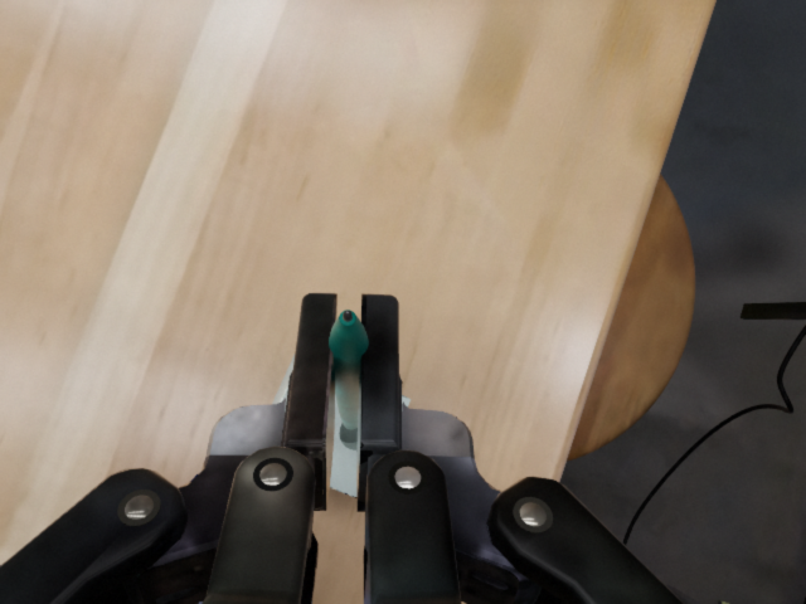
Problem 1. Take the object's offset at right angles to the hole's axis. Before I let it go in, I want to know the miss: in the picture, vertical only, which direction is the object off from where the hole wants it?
Up

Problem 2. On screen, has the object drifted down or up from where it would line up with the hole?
Up

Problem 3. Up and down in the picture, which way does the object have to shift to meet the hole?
Down

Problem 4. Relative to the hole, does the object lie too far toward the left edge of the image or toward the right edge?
It lies too far toward the left edge.

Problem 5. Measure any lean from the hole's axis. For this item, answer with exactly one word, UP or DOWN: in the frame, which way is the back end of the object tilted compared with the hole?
UP

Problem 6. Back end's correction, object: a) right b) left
a

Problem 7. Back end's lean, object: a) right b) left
b

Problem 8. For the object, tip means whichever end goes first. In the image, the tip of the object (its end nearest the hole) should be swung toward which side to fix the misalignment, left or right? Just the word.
left
